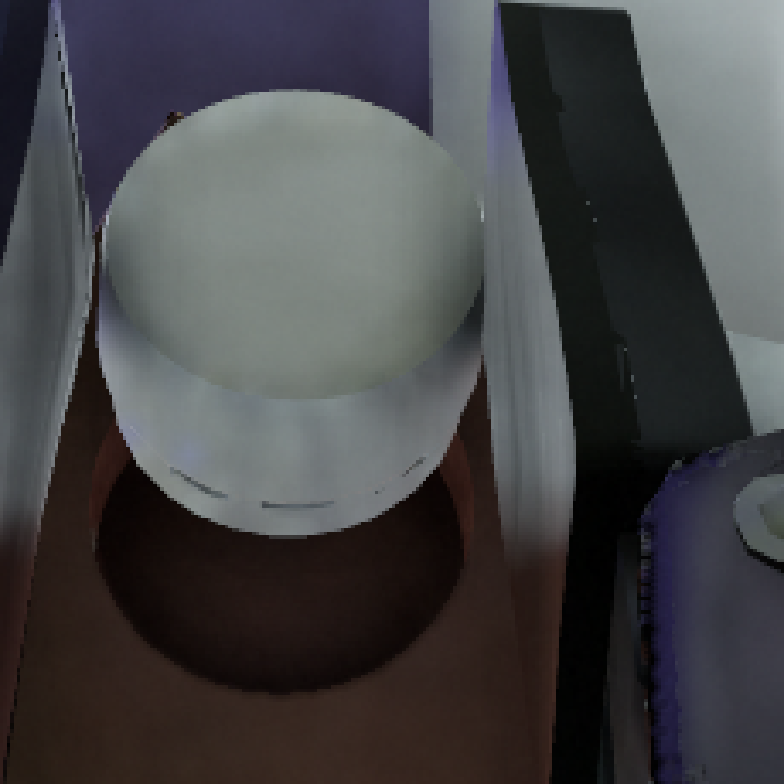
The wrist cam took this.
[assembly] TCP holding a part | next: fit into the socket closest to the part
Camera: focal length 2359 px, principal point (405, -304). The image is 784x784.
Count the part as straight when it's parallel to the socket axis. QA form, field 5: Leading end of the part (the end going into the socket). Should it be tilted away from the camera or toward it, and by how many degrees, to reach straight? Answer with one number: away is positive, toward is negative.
8°
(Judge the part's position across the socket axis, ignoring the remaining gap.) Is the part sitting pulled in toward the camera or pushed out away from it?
Pushed out away from the camera, 3.7 mm.
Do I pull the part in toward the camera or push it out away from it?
Pull it in toward the camera, 3.7 mm.
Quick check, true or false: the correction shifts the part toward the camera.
True
